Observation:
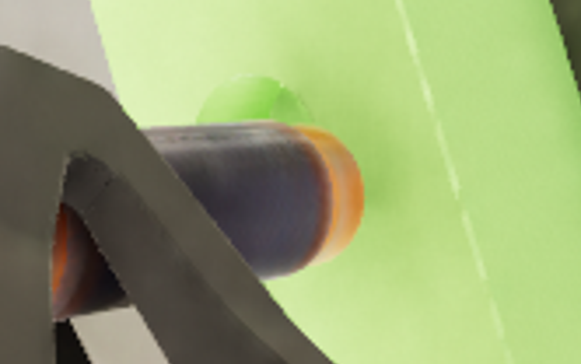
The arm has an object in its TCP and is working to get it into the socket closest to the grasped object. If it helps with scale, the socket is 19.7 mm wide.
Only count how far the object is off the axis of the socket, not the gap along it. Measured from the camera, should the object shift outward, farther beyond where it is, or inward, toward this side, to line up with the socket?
Outward
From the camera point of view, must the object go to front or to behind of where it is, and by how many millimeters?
To behind, 12.8 mm
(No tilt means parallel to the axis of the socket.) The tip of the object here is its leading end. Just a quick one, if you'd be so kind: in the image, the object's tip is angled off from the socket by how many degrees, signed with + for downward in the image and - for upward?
+3°
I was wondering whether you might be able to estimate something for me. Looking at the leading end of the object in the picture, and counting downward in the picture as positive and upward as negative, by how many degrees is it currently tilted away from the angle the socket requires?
+3°
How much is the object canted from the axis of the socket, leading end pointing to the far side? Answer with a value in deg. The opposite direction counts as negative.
2
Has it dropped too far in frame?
Yes
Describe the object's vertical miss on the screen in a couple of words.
Too far down
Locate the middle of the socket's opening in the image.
(253, 152)
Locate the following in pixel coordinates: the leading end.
(306, 194)
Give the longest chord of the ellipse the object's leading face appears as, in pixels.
140 px
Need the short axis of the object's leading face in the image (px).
115 px
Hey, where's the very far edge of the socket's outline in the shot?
(194, 165)
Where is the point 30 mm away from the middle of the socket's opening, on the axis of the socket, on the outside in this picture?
(92, 182)
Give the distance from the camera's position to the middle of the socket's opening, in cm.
21.1 cm
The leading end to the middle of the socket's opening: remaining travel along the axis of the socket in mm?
8.3 mm
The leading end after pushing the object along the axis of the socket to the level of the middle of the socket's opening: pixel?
(346, 185)
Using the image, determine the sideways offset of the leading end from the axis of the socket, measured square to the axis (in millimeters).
14.2 mm
